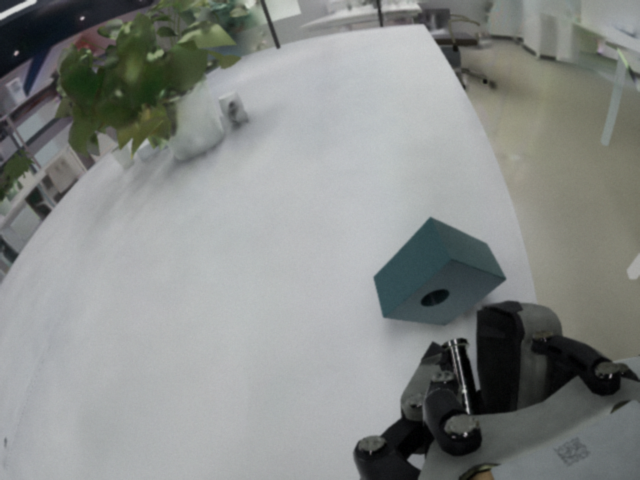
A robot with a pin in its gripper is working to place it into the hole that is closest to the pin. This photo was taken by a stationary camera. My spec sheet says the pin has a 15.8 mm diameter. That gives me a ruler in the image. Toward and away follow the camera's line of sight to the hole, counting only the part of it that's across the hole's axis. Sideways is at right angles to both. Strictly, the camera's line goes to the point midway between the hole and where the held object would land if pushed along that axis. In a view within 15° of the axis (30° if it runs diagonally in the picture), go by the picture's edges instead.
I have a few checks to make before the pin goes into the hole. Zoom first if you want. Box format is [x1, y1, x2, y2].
[330, 250, 540, 460]
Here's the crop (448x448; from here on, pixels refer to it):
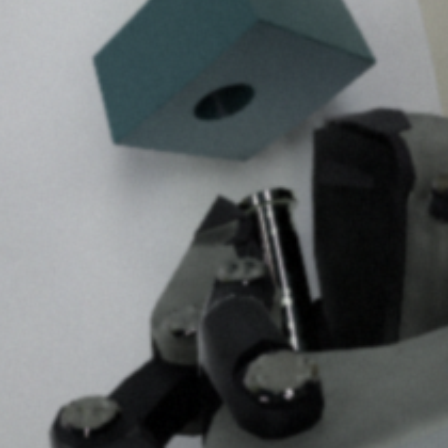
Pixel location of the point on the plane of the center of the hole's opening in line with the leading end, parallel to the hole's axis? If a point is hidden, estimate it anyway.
(225, 88)
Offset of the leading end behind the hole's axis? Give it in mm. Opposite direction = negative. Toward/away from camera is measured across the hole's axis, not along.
-7.4
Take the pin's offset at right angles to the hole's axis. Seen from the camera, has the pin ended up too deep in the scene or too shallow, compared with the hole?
Too shallow
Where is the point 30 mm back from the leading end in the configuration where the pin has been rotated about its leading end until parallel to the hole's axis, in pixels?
(299, 318)
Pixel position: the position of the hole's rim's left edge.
(194, 114)
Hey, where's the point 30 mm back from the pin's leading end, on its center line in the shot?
(288, 321)
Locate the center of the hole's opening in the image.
(224, 102)
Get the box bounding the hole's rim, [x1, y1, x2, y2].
[193, 83, 254, 120]
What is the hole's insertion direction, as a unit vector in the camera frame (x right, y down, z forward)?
[-0.08, -0.72, 0.69]
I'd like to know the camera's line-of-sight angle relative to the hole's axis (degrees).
63°
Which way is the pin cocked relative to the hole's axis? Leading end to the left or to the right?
right
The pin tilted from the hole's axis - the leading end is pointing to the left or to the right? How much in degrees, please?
right, 5°
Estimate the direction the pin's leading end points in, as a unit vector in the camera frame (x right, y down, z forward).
[0.01, -0.72, 0.69]
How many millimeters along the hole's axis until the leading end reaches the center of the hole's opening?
33.0 mm
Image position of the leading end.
(264, 201)
